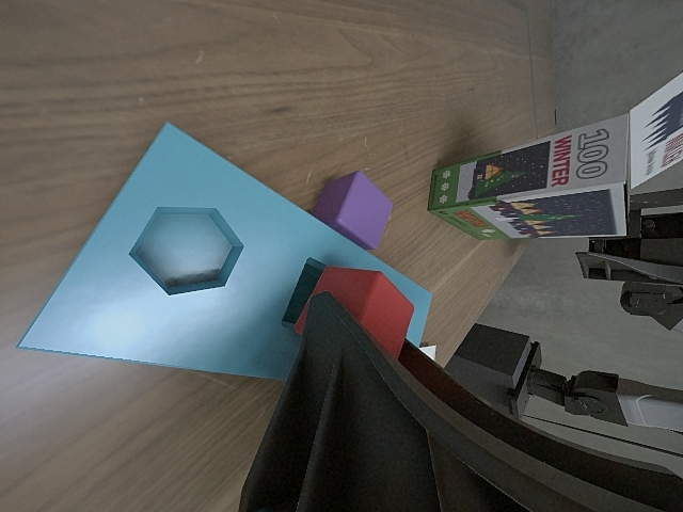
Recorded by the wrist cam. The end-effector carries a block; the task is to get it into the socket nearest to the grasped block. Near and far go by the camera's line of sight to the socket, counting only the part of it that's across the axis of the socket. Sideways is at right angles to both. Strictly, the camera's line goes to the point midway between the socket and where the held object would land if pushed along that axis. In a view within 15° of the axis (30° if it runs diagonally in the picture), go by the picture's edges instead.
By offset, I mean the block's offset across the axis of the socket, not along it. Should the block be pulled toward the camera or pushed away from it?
pulled
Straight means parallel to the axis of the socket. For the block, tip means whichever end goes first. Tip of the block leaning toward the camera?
Yes
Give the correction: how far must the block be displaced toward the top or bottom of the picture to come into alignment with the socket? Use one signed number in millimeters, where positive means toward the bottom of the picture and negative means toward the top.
-3.4 mm
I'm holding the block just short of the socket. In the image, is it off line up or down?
down
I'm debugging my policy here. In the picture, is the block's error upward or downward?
Downward
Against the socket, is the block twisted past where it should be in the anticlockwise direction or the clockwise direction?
clockwise
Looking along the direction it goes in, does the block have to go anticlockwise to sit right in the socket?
Yes
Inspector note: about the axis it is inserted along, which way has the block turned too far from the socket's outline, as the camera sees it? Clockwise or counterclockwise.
clockwise
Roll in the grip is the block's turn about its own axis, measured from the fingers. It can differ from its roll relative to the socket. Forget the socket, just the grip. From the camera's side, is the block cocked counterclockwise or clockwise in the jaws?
clockwise
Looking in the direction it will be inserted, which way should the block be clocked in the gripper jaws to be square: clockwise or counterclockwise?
Counterclockwise
